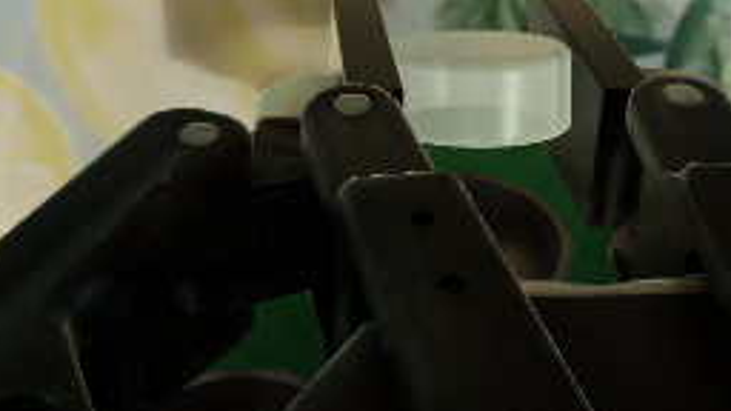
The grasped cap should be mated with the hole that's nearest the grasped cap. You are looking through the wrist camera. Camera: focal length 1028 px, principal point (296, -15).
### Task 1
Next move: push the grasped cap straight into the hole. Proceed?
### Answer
No. Tilt the grasped cap's rear end 4° right and 20° towards the camera, pivoting on its leading end. Shift the grasped cap 3.0 mm away from the camera. Then push it straight in.
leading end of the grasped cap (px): (473, 124)
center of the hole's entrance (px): (462, 235)
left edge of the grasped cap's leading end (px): (378, 122)
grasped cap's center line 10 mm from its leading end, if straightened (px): (477, 66)
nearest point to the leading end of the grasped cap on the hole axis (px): (470, 112)
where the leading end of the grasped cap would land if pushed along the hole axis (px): (465, 248)
